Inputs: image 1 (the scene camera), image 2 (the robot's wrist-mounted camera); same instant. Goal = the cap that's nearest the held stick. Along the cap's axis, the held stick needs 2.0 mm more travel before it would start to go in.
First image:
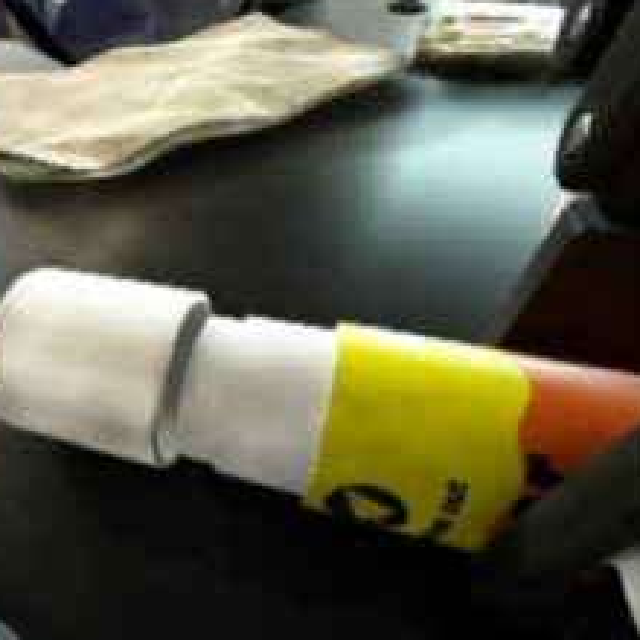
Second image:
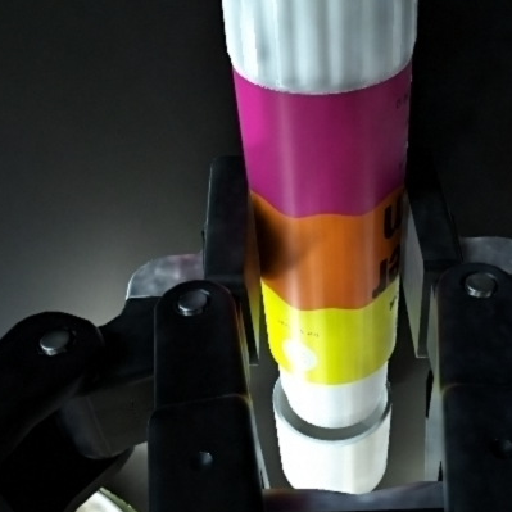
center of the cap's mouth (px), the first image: (187, 380)
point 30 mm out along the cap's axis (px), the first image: (368, 421)
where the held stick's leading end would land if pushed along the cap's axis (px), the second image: (334, 394)
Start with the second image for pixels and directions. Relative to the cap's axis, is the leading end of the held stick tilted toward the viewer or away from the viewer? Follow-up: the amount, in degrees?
0°
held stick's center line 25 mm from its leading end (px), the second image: (331, 321)
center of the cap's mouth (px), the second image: (332, 394)
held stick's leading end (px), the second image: (334, 389)
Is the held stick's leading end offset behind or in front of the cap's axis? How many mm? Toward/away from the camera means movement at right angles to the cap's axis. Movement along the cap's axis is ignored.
in front, 0.2 mm
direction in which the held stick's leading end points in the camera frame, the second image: [0.05, 0.72, 0.70]
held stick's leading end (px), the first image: (197, 385)
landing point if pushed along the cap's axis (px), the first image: (186, 382)
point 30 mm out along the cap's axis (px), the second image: (329, 312)
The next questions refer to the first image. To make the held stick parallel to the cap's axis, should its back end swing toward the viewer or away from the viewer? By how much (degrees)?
toward, 1°
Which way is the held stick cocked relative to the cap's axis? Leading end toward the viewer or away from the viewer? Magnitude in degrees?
toward, 1°
